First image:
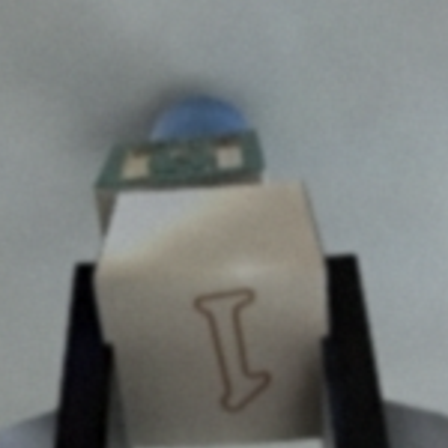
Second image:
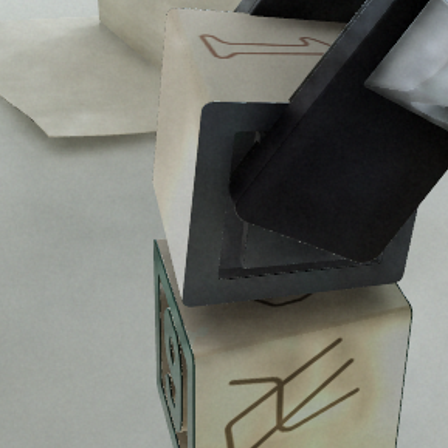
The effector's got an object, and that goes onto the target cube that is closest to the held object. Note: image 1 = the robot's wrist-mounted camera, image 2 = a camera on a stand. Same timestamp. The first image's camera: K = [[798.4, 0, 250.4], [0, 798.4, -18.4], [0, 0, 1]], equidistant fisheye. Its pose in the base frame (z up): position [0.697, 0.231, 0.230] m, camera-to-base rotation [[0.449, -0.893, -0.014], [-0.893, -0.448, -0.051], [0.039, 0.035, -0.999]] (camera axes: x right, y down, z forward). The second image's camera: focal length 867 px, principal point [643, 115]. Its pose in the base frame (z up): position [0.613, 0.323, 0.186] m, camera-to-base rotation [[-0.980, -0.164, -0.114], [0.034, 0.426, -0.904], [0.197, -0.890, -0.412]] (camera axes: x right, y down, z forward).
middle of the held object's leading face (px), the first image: [218, 266]
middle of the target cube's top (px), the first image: [190, 260]
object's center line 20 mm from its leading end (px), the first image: [216, 329]
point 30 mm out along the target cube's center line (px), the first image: [183, 339]
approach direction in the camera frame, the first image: [-0.04, -0.04, 1.00]
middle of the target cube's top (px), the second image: [282, 271]
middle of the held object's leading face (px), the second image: [275, 234]
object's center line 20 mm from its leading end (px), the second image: [293, 120]
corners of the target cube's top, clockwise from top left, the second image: [151, 236], [349, 205], [415, 307], [191, 360]
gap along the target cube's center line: 3.6 mm
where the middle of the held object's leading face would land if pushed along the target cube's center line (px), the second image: [274, 253]
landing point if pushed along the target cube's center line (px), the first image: [218, 258]
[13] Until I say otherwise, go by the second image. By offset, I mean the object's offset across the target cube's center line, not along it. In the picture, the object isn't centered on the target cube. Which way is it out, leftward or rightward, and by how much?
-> Leftward, 1.1 mm
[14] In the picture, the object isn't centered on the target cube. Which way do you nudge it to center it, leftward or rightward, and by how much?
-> Rightward, 1.1 mm
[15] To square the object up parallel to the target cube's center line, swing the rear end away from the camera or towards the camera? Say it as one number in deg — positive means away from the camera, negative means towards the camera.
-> 0.0
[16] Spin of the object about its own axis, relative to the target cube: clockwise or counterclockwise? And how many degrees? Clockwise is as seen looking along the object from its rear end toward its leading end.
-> clockwise, 2.1°
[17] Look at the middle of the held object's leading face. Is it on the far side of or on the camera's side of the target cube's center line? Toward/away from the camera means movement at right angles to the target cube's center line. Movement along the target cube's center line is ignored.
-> far side
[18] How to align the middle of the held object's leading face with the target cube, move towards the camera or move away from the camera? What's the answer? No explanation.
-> towards
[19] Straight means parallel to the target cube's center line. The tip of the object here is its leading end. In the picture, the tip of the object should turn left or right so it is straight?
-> right
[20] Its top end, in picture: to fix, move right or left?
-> left
